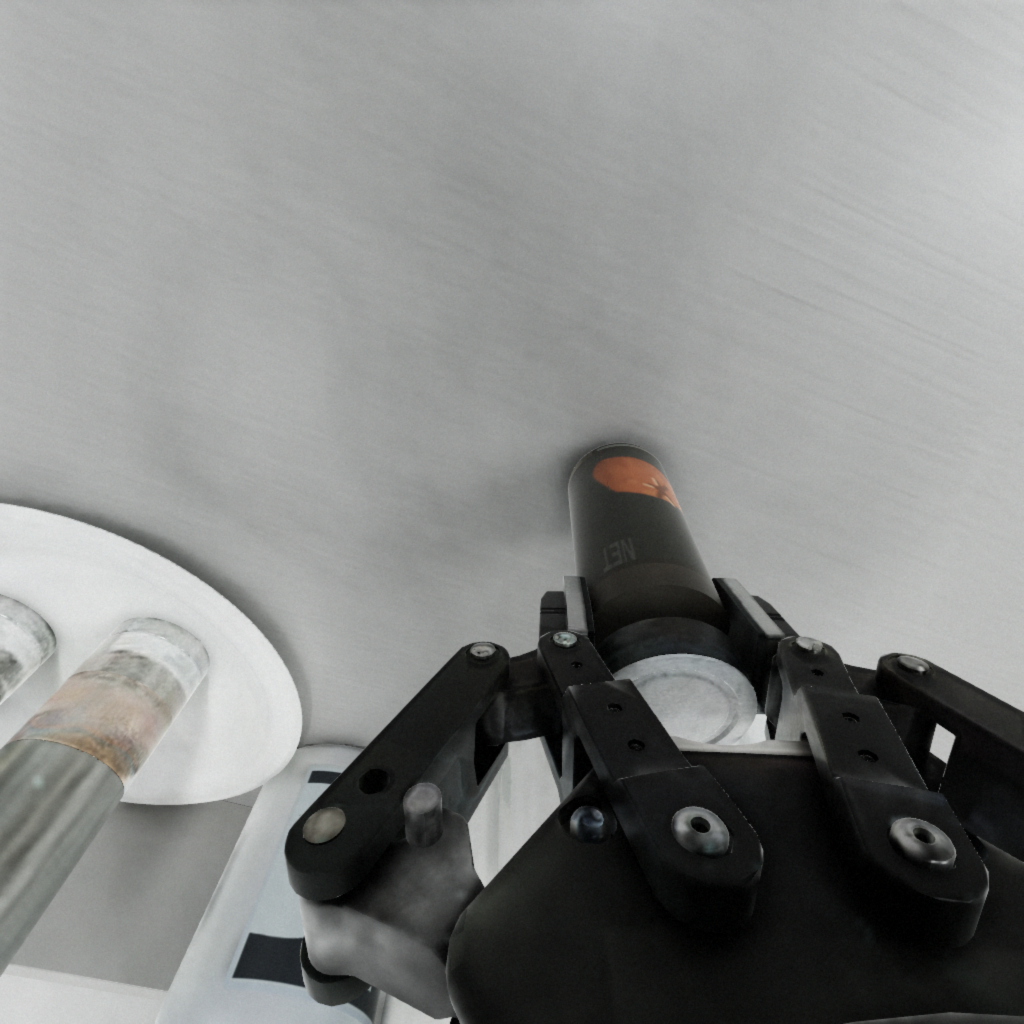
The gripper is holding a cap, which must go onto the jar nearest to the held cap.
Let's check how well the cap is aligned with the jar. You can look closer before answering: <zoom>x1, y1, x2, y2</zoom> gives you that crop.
<zoom>510, 490, 820, 800</zoom>
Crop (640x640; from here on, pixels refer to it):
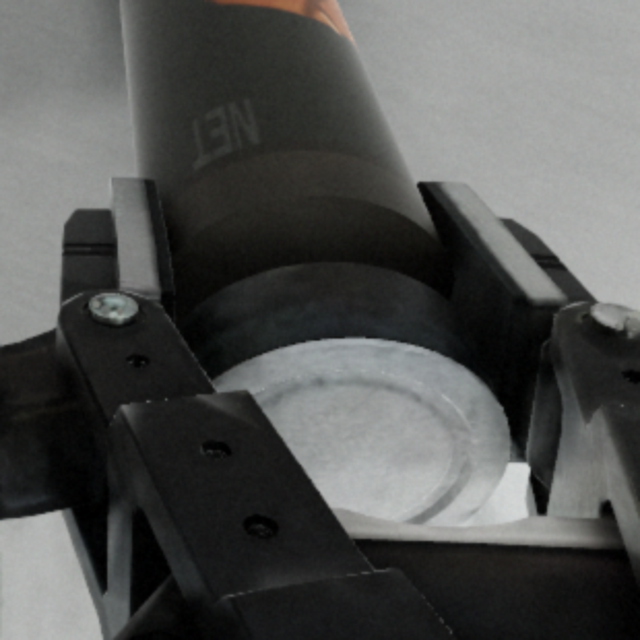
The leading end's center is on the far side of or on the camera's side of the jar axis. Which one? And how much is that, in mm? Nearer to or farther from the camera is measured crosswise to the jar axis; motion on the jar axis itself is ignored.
3.4 mm to the far side
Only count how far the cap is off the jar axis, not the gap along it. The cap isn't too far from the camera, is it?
Yes, it is.
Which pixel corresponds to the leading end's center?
x=312, y=379
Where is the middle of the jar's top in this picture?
x=300, y=312
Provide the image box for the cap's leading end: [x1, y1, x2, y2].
[155, 262, 474, 481]
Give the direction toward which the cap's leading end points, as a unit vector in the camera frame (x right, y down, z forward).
[0.04, -0.52, 0.85]
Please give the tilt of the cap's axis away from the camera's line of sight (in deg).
50
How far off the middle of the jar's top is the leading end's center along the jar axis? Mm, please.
8.4 mm
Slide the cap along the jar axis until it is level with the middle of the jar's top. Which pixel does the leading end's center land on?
x=300, y=330
